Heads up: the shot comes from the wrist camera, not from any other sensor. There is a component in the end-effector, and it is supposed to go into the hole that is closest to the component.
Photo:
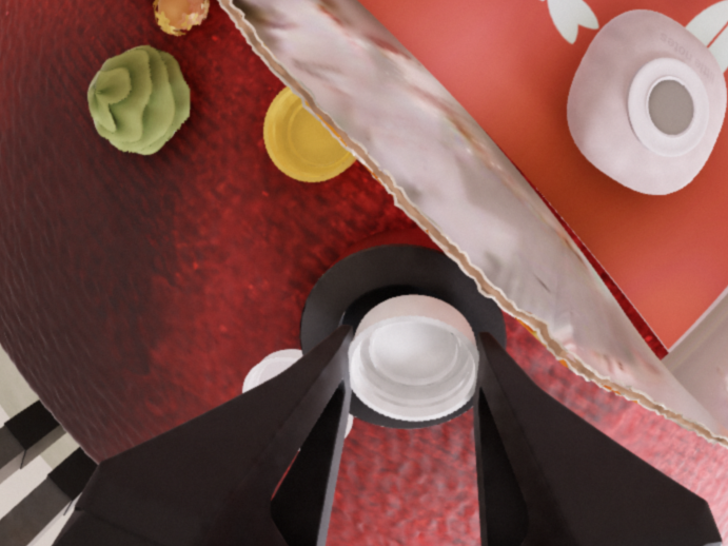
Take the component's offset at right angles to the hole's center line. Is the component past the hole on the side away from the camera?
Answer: No
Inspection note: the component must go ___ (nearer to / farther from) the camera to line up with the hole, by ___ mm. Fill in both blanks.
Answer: Farther from, 2.9 mm
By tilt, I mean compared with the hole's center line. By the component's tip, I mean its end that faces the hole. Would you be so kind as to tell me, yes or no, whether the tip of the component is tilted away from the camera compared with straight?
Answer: No
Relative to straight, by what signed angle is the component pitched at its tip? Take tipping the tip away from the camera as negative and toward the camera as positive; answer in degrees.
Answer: +9°
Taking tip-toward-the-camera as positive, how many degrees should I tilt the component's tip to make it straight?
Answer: -9 degrees
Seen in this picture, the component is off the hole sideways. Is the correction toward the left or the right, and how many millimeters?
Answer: Toward the left, 3.8 mm
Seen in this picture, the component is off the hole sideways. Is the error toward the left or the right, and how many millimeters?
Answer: Toward the right, 3.8 mm
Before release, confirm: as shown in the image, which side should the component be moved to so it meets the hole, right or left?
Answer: Left
